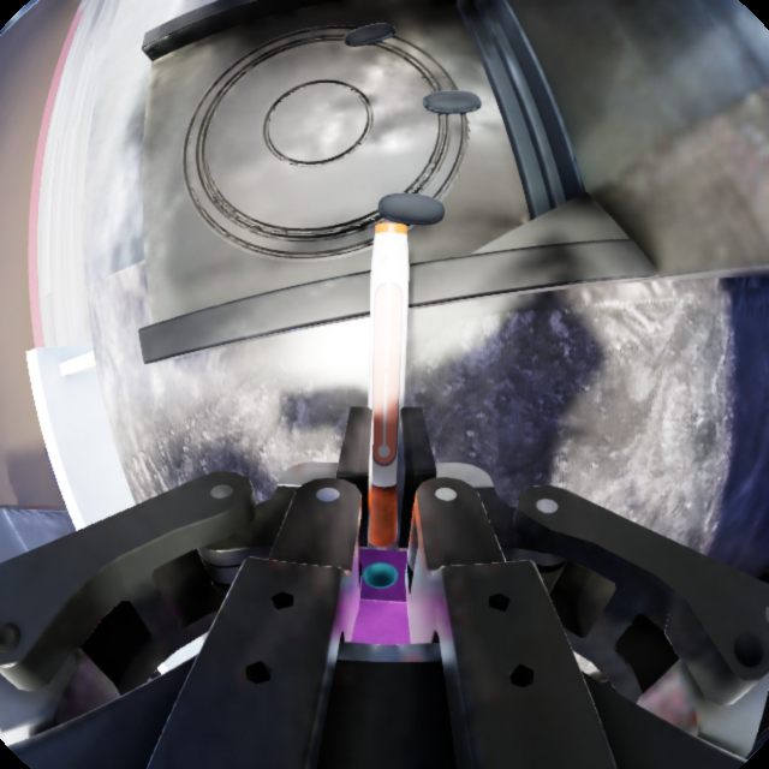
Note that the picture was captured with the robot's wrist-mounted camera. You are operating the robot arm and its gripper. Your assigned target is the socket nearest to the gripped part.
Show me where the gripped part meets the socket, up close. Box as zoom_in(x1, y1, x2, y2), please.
zoom_in(300, 450, 470, 620)
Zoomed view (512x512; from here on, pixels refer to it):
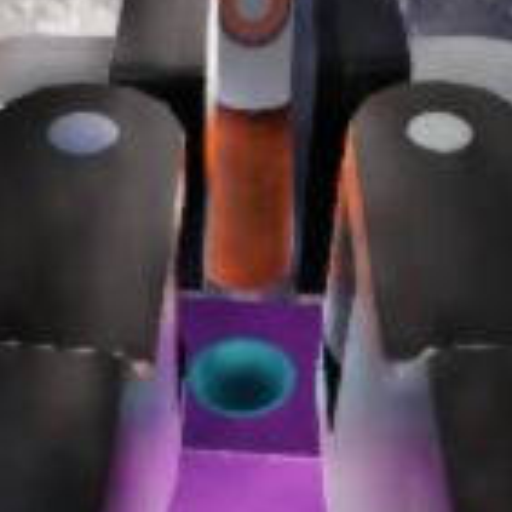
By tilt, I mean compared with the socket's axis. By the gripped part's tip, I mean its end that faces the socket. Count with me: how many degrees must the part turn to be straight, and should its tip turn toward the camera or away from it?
4 degrees, away from the camera.
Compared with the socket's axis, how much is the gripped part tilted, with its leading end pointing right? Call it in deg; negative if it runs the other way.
-1
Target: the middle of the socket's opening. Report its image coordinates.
x=241, y=376
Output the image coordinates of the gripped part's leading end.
x=246, y=262
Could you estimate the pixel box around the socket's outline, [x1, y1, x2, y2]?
[194, 342, 288, 411]
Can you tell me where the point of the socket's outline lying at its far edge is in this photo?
x=241, y=342
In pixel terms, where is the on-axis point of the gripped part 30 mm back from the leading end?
x=253, y=31
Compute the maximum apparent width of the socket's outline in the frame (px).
94 px
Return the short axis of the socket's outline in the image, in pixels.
69 px
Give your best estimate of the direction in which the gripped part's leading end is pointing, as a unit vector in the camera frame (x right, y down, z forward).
[-0.03, 0.96, 0.28]
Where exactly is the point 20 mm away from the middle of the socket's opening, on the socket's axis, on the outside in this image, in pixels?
x=241, y=267
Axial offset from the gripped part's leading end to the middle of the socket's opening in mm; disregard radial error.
21.0 mm
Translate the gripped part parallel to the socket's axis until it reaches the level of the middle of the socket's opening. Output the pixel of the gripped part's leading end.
x=245, y=377
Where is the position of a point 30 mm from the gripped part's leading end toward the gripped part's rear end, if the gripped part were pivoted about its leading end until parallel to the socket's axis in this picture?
x=247, y=43
